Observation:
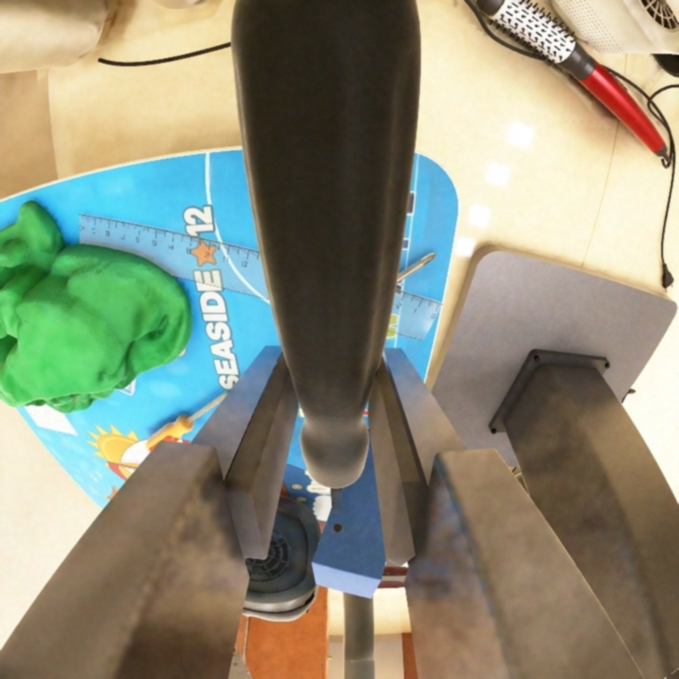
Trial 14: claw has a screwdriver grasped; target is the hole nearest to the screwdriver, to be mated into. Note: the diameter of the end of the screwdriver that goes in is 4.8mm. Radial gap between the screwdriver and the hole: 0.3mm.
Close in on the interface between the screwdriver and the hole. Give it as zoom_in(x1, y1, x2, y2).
zoom_in(290, 460, 390, 560)
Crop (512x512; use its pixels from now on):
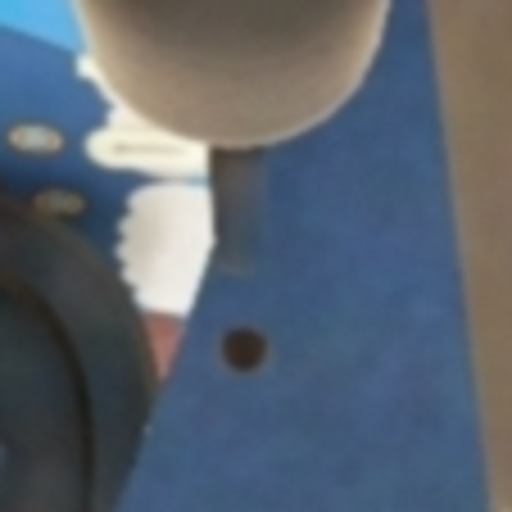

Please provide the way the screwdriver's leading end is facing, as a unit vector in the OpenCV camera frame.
[0.00, 0.66, 0.75]

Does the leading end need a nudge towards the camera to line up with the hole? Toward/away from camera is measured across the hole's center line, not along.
no

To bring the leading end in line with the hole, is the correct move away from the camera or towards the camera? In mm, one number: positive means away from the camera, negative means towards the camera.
1.6

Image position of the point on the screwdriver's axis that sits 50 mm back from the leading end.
(237, 129)

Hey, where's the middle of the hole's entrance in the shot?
(244, 349)

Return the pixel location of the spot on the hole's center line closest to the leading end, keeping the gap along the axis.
(247, 258)

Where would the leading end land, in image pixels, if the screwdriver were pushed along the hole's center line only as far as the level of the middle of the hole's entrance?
(238, 362)

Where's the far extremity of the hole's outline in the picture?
(244, 327)

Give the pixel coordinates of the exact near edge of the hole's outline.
(243, 371)

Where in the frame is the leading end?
(241, 272)

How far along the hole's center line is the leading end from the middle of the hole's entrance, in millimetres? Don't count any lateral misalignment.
25.1 mm

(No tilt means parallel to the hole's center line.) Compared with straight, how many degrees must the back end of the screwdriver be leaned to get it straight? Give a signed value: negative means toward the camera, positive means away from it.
+12.2°

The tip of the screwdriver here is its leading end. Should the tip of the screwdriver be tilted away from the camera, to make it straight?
No
